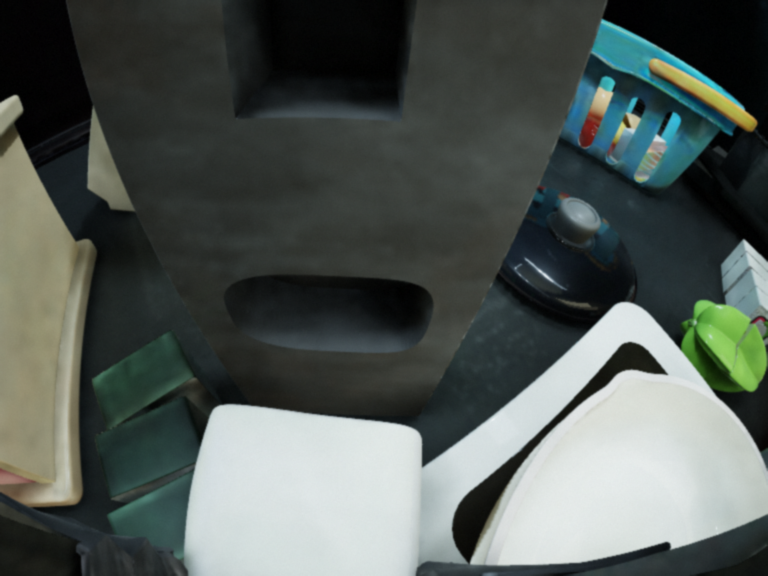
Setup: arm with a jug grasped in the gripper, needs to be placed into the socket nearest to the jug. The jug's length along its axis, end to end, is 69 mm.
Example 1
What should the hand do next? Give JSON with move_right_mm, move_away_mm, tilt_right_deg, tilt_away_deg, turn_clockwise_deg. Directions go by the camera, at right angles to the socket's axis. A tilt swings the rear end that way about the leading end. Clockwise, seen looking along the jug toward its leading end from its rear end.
{"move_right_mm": 0.4, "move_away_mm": -5.9, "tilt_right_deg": 4, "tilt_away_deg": 0, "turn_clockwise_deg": 0}
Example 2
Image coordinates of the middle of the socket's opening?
[326, 319]
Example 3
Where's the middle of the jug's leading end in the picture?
[315, 431]
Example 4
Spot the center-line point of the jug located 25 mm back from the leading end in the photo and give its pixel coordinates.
[300, 551]
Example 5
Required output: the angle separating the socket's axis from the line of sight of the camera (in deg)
58°
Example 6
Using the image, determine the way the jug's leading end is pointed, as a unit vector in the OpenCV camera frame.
[0.06, -0.78, 0.62]
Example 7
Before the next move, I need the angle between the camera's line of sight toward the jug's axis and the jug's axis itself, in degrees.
76°
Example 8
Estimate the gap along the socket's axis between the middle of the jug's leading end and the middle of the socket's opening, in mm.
23.6 mm
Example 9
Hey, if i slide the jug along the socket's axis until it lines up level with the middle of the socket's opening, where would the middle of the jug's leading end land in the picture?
[323, 332]
